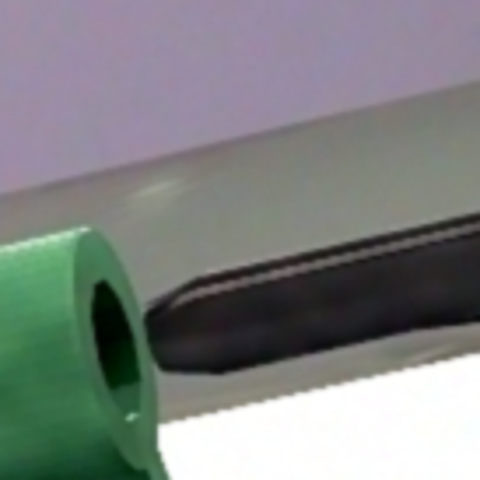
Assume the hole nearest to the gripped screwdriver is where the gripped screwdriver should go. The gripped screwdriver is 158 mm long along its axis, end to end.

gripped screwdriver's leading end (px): (156, 336)
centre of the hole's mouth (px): (116, 349)
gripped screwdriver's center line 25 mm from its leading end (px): (454, 268)
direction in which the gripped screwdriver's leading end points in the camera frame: [-0.93, 0.21, 0.29]
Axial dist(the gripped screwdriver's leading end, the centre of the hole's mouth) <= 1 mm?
no
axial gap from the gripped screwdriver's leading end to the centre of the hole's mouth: 4.4 mm
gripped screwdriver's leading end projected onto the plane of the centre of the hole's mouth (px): (104, 348)
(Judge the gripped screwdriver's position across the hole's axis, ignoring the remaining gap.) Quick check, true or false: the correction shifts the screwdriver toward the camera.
False
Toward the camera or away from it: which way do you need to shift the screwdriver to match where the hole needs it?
Away
